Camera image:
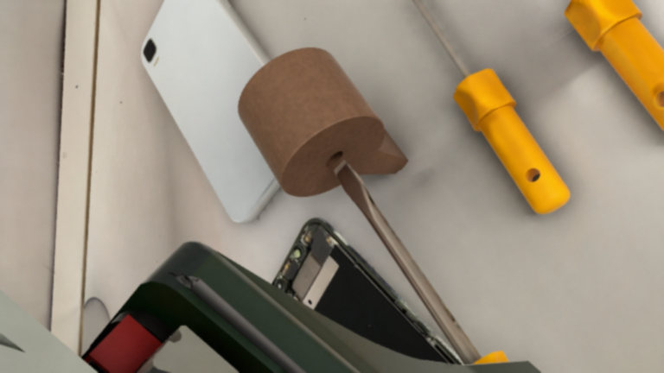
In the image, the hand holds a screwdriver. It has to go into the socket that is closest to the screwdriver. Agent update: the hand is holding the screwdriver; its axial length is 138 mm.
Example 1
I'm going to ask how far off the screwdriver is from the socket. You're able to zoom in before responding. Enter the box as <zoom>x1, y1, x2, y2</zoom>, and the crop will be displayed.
<zoom>290, 120, 400, 230</zoom>
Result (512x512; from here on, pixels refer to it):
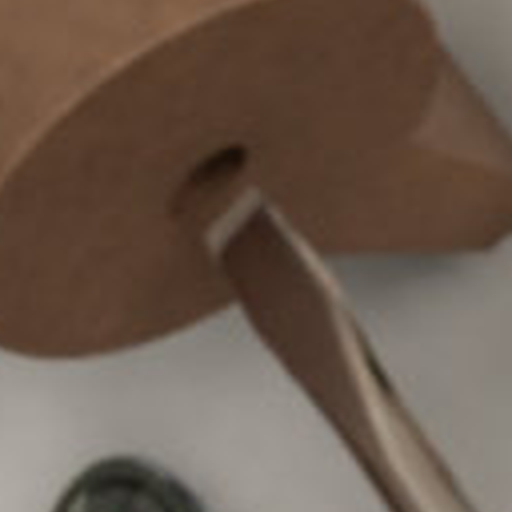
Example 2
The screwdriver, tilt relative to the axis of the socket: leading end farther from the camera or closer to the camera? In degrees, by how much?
4° farther
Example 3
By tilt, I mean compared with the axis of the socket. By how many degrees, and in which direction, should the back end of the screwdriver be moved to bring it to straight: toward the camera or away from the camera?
4°, away from the camera
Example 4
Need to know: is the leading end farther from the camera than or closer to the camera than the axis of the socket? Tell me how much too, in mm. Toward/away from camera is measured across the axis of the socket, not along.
1 mm closer
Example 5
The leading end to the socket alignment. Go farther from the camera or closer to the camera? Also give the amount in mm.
1 mm farther
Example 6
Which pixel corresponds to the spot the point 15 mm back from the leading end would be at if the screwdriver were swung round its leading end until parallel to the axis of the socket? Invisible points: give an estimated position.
[329, 360]
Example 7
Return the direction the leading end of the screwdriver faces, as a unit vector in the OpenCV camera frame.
[-0.47, -0.72, 0.50]
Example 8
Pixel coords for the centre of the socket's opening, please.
[207, 181]
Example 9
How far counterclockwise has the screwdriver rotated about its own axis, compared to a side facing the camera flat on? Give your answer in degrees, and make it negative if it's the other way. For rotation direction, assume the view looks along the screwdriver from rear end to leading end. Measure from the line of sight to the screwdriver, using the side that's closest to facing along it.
21
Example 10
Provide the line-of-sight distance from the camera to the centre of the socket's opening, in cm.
21.2 cm
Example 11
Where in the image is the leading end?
[230, 211]
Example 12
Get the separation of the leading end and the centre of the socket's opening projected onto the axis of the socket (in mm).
4
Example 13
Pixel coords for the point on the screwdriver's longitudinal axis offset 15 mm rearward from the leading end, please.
[327, 354]
